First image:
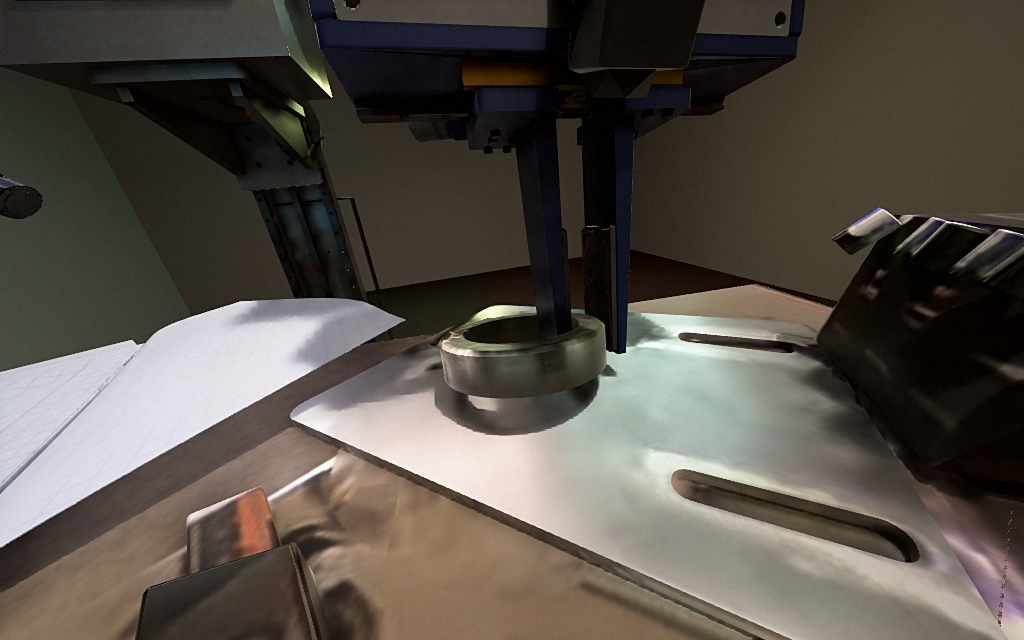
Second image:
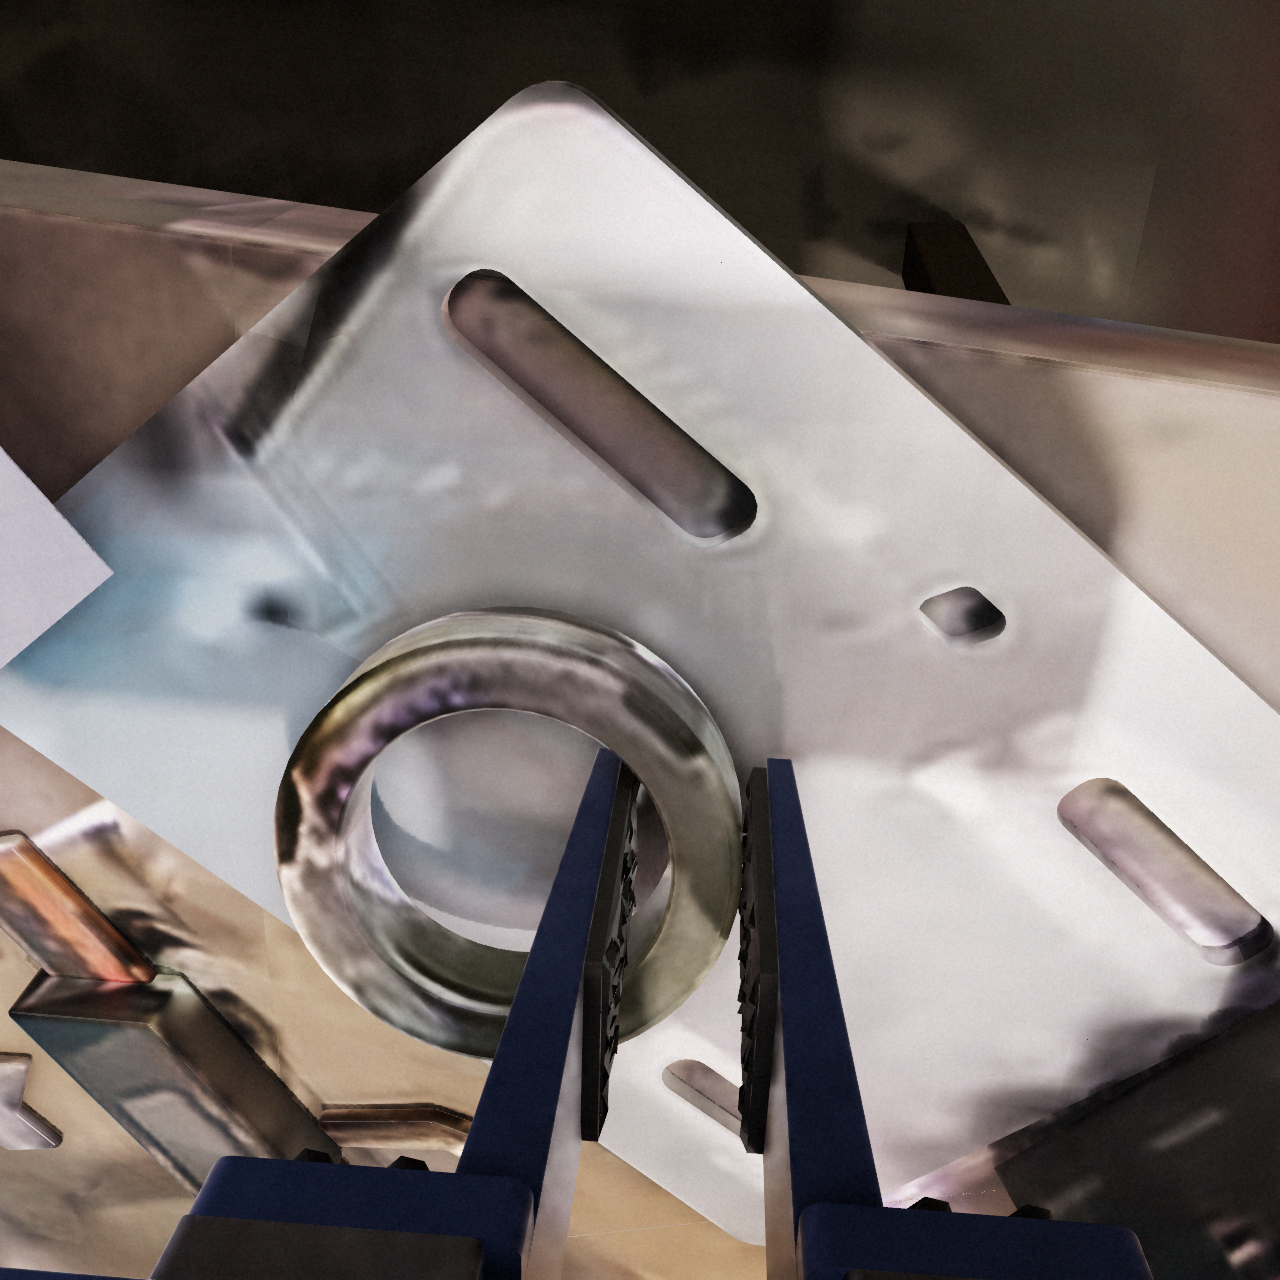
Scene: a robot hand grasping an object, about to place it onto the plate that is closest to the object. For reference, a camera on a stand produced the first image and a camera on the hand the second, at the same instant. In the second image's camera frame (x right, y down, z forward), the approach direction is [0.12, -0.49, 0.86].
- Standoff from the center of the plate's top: 8.7 mm
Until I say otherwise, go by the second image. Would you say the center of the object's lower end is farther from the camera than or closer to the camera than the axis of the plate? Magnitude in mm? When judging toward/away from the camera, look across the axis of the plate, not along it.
5.1 mm farther
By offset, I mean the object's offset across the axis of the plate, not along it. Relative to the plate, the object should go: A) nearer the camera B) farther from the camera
A
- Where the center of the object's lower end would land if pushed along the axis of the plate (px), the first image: (526, 380)
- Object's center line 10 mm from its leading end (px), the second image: (510, 848)
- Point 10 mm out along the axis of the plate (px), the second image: (683, 833)
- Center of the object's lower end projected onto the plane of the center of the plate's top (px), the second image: (532, 783)
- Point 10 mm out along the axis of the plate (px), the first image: (578, 347)
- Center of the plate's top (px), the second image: (689, 793)
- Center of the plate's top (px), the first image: (578, 367)
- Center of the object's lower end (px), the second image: (521, 817)
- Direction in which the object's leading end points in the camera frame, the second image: [0.07, -0.31, 0.95]
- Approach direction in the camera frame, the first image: [0.11, 0.92, 0.39]
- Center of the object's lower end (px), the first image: (524, 362)
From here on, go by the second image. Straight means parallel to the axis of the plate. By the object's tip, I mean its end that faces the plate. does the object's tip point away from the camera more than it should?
yes
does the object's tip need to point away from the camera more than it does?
no
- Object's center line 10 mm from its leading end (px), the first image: (521, 340)
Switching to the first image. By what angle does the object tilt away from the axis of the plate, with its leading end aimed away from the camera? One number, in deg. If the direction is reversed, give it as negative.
-12
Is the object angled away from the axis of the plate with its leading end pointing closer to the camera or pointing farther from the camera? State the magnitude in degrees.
12° closer
